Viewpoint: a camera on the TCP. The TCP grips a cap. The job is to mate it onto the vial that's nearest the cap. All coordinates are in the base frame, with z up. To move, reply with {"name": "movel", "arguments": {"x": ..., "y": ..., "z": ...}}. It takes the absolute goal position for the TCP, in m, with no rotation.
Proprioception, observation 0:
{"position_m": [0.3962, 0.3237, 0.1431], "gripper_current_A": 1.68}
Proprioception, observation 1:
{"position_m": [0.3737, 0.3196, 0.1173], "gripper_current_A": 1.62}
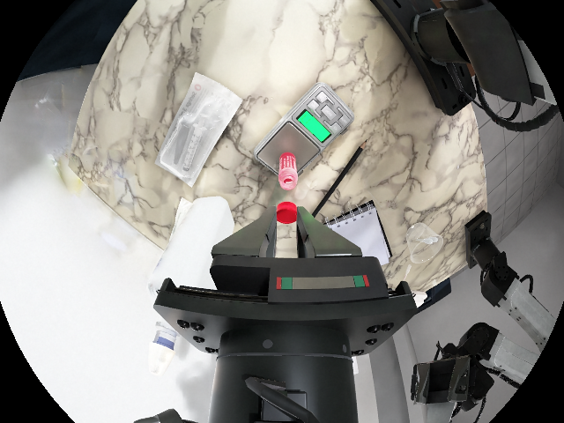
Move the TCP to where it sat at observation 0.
{"name": "movel", "arguments": {"x": 0.3962, "y": 0.3237, "z": 0.1431}}
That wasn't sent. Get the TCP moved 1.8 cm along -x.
{"name": "movel", "arguments": {"x": 0.3557, "y": 0.3196, "z": 0.1173}}
